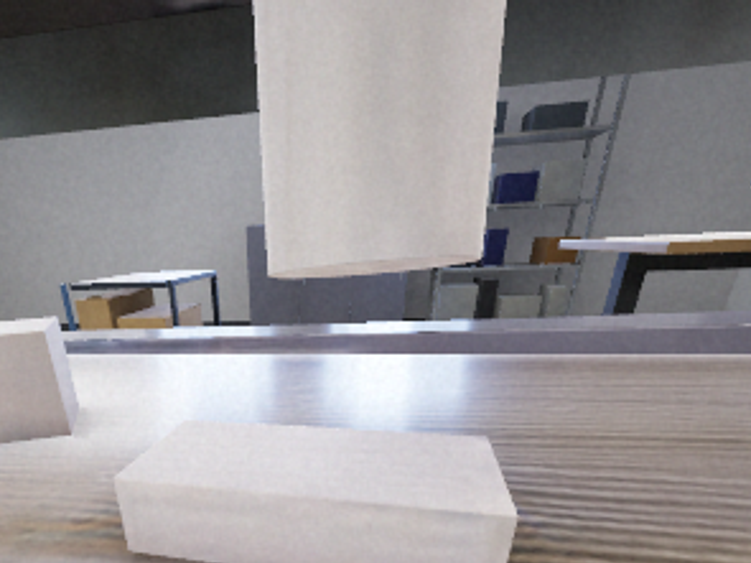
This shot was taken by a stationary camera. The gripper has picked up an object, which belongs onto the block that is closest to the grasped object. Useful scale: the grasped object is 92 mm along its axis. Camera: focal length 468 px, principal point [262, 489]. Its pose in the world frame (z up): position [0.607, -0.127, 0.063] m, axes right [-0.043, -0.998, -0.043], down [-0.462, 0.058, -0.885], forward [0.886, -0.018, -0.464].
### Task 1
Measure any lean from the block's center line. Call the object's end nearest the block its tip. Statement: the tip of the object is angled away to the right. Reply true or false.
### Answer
true
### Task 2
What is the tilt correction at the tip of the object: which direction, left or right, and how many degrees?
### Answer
Left, 2°
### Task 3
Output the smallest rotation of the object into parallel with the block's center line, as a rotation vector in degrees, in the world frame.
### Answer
[1, -6, 0]
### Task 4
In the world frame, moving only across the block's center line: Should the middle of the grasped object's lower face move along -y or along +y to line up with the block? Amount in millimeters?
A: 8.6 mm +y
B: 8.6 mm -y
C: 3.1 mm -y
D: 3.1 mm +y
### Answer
A
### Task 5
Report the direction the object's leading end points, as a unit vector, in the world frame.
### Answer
[-0.11, -0.02, -0.99]
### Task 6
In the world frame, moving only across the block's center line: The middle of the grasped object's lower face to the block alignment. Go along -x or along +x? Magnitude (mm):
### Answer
0.5 mm -x
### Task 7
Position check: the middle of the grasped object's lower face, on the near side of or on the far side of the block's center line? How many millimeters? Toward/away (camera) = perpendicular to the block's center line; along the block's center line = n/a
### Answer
2.1 mm to the far side
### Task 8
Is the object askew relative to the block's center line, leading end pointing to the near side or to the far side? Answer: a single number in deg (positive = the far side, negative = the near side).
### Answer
-6
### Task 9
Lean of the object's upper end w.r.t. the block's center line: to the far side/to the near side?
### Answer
Far side
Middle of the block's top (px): [310, 455]
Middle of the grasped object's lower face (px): [369, 269]
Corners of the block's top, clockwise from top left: [110, 477], [184, 418], [488, 435], [519, 516]
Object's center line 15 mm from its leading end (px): [372, 146]
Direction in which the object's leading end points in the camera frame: [0.06, 0.93, 0.36]
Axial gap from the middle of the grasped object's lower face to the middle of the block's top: 28.9 mm
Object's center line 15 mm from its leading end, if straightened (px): [377, 142]
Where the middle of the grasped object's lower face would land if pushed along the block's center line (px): [359, 451]
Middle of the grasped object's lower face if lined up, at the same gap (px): [311, 272]
